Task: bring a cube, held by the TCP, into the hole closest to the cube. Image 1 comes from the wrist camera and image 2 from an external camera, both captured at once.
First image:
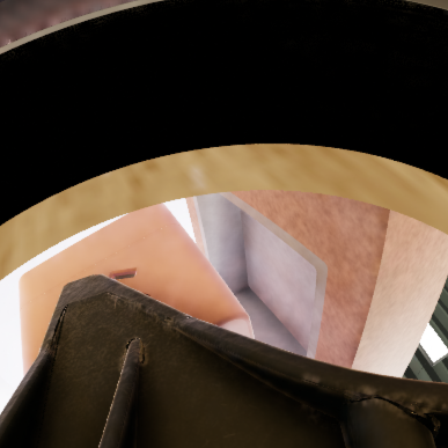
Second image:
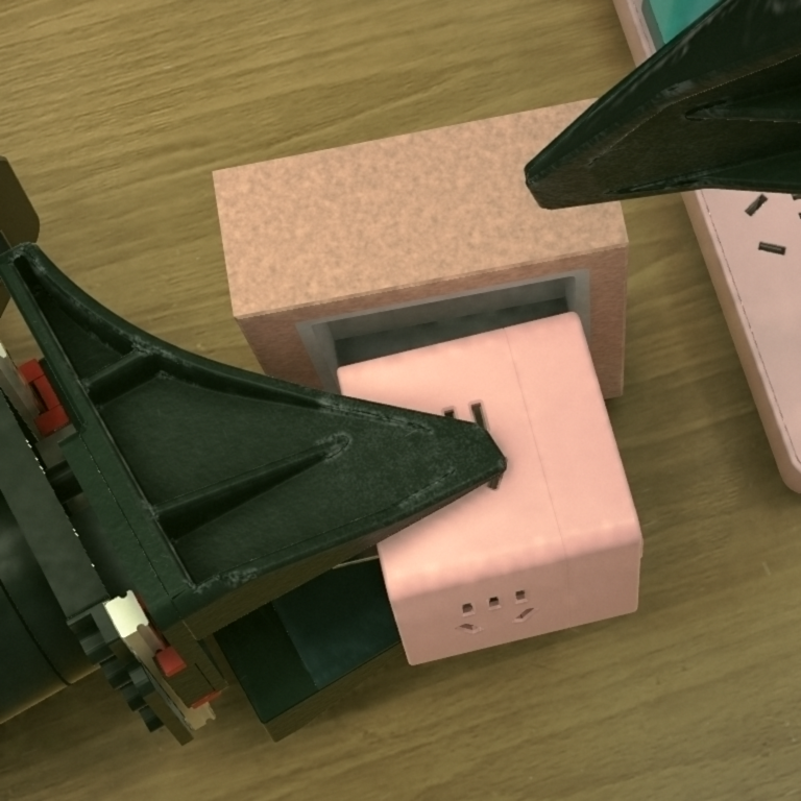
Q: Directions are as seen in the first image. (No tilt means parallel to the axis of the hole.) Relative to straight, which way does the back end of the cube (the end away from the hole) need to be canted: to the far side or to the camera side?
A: Camera side
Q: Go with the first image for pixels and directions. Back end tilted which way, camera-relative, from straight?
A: Away from the camera.
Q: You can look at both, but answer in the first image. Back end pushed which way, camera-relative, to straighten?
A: Toward the camera.
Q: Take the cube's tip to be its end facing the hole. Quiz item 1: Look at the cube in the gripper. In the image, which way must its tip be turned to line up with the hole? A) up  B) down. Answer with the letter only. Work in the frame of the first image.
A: B
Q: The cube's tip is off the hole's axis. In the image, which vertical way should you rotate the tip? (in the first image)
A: Down
